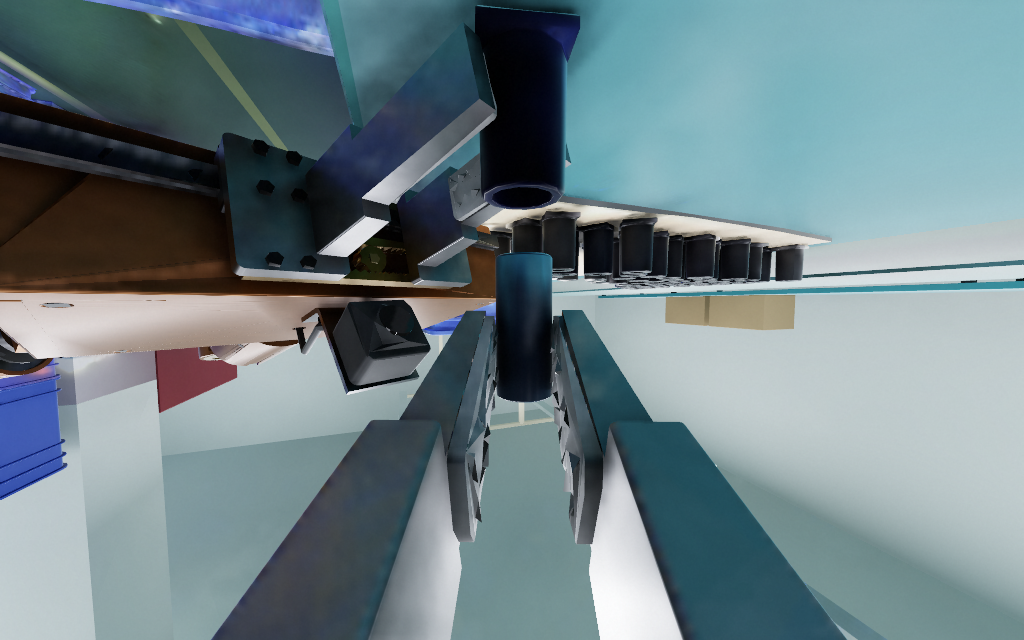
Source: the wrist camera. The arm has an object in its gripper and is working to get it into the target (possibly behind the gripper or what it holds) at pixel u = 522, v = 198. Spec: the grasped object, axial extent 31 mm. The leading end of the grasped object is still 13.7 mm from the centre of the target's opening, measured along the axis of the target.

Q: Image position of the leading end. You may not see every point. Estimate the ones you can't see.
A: (523, 256)
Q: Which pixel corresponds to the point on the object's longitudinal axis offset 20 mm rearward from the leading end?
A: (524, 346)
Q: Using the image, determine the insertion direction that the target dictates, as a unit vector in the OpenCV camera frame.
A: [0.00, -1.00, -0.06]
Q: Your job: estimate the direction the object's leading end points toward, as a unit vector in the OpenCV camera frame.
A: [0.00, -1.00, -0.04]
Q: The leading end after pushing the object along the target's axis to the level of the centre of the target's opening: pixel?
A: (523, 193)
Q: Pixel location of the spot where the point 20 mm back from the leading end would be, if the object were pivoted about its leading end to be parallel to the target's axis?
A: (523, 346)
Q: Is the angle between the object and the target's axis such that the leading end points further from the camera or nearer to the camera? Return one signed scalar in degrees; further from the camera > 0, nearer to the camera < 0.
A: 1
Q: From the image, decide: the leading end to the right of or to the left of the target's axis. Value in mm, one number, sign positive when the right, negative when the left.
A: 0
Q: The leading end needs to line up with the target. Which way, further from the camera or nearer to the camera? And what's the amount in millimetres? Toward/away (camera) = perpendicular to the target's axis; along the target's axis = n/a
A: 3 mm further
